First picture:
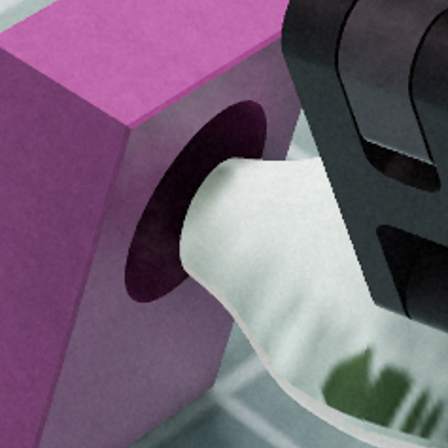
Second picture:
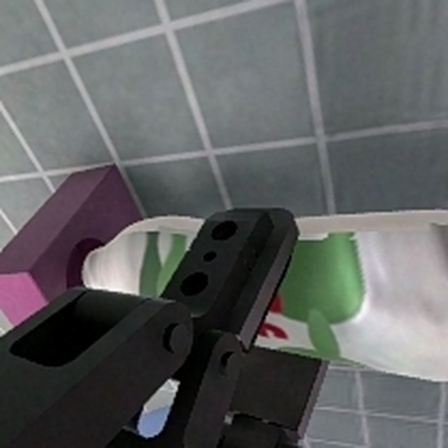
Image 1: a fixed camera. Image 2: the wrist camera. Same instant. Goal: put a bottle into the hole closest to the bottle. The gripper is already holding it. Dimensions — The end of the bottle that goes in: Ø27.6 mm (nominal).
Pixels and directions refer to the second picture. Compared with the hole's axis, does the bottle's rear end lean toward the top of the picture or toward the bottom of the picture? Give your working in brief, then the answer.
Leading end at (97, 271)
50 mm back along its center line: (216, 279)
If it were straight, that would be at (226, 261)
The difference has a component of 17.6 px toward the bottom of the picture
At about 3.27 px/mm, that's 17.6 / 3.27 = 5.4 mm
Its rear end leans asin(5.4 / 50) = 6° that way, so its leading end points toward the top of the picture
Answer: down
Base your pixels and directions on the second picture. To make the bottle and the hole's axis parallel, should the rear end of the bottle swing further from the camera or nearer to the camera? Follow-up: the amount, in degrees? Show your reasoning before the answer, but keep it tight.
If it were straight, the bottle would be seen about 53° from end-on
It's seen about 45° from end-on
Its rear end leans 53 - 45 = 8° nearer to the camera, so its leading end points further from the camera
Answer: 8° further
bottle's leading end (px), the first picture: (211, 215)
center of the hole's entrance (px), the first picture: (196, 202)
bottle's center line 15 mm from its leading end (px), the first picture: (304, 254)
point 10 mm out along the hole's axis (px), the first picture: (256, 239)
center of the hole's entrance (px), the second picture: (94, 279)
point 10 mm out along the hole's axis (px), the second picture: (116, 278)
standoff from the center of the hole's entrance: 1.7 mm
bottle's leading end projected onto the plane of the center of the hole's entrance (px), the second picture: (94, 272)
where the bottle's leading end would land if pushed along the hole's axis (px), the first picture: (201, 208)
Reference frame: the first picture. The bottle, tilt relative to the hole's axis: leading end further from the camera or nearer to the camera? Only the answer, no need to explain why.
further
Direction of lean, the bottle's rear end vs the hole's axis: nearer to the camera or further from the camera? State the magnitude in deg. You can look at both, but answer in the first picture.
6° nearer
